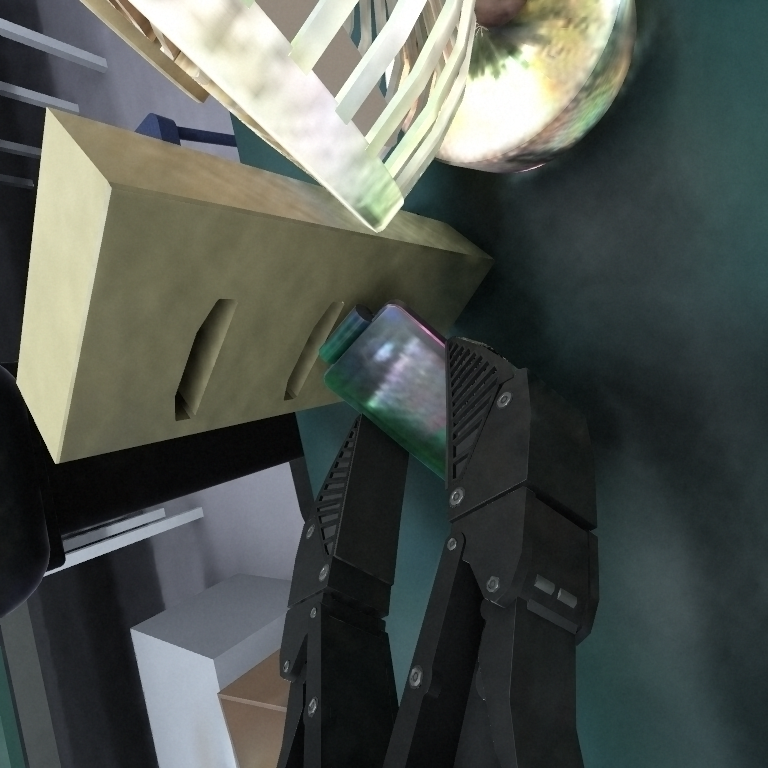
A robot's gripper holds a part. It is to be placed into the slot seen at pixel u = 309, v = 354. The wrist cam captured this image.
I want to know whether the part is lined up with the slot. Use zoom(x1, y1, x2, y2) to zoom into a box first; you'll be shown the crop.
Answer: zoom(190, 110, 530, 450)
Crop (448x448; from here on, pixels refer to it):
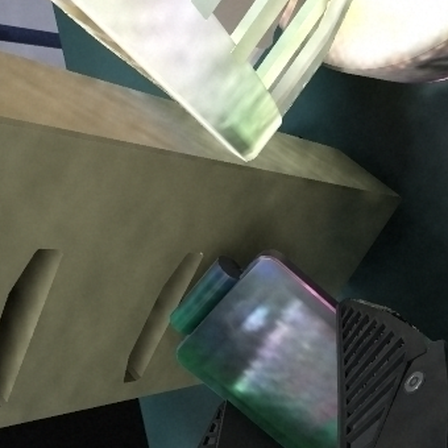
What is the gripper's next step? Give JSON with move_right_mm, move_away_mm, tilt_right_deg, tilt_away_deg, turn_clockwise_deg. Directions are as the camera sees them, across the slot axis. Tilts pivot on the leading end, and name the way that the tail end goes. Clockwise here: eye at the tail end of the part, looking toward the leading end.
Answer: {"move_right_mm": -15.0, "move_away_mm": 10.0, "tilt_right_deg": -8, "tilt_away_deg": -33, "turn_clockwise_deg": 0}
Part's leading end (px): (193, 286)
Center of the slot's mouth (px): (157, 321)
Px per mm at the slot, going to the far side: 1.8
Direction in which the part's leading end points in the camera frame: [-0.76, -0.63, -0.17]
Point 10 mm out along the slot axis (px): (176, 342)
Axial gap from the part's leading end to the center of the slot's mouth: 6 mm
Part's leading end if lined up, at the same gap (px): (169, 334)
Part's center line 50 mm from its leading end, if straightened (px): (309, 405)
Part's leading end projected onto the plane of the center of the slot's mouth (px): (181, 274)
